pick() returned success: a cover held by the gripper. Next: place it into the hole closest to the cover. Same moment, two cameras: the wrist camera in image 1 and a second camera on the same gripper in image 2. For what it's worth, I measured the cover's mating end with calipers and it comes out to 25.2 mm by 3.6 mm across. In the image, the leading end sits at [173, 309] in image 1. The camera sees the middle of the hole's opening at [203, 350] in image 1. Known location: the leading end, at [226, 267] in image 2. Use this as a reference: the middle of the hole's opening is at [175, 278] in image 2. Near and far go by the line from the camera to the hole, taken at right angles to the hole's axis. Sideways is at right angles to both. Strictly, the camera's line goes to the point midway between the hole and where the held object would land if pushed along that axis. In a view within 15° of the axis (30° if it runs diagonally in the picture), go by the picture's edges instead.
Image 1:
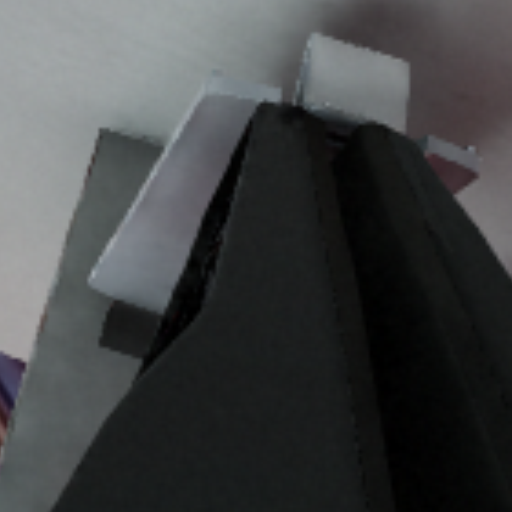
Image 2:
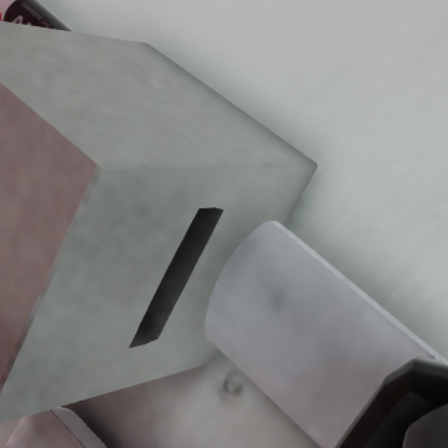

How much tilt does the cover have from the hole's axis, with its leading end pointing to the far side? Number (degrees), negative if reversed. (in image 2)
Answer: -3
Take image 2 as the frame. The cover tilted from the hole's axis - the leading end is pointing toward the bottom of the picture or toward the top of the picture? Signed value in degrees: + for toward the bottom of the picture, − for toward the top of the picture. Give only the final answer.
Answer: -1
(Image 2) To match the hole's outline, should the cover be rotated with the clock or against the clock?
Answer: with
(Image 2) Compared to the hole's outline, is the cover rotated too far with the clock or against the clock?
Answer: against
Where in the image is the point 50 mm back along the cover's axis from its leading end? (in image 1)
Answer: [302, 170]
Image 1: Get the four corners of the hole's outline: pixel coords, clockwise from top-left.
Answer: [112, 294], [306, 353], [295, 406], [96, 348]
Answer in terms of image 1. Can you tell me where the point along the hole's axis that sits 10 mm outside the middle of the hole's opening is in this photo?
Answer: [220, 336]
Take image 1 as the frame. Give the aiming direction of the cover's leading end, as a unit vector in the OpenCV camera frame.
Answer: [-0.23, 0.31, 0.92]
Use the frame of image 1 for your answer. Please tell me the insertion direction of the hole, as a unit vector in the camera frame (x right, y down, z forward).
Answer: [-0.18, 0.29, 0.94]
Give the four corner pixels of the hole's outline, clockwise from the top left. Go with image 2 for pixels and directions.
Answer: [197, 208], [225, 206], [156, 341], [127, 348]
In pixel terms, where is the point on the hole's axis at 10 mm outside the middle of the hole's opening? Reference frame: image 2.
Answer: [215, 313]
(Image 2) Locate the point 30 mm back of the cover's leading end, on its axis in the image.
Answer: [360, 385]
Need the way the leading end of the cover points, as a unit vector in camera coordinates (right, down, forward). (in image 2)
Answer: [-0.68, -0.57, 0.46]
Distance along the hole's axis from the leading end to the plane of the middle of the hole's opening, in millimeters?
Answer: 6 mm
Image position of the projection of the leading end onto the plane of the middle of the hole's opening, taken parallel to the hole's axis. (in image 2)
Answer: [201, 246]
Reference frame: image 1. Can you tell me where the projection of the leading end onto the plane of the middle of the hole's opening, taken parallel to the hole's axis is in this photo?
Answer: [165, 319]
